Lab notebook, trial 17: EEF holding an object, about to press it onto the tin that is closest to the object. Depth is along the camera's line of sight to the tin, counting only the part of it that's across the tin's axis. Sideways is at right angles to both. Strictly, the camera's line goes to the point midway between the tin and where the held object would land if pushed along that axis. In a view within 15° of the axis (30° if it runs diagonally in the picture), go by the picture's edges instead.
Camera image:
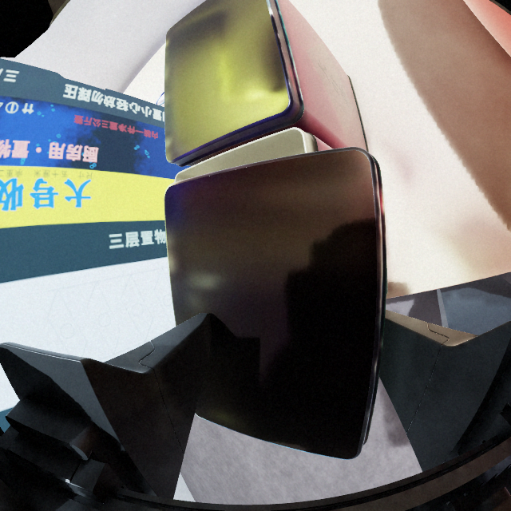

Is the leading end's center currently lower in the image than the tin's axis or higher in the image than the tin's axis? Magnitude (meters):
lower, 0.0263 m
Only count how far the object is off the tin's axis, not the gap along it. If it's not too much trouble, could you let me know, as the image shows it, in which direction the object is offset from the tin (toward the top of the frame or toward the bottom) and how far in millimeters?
Toward the bottom of the frame, 26.3 mm
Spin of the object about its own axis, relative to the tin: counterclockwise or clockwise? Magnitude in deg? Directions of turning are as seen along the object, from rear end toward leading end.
clockwise, 3°
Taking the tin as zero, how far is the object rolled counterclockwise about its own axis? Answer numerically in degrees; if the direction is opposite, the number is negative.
-3
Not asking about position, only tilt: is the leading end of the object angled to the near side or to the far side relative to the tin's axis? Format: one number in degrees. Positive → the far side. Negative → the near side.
7
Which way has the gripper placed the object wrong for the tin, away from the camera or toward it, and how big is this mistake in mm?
Toward the camera, 17.0 mm.
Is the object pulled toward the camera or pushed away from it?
pulled
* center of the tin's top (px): [237, 269]
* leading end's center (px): [268, 318]
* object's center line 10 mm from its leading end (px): [256, 326]
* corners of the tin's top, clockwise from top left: [173, 174], [303, 122], [328, 393], [198, 360]
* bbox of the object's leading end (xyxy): [176, 148, 377, 448]
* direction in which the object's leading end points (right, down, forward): [0.48, -0.10, 0.87]
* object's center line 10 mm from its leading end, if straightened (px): [254, 326]
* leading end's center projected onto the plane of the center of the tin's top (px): [283, 309]
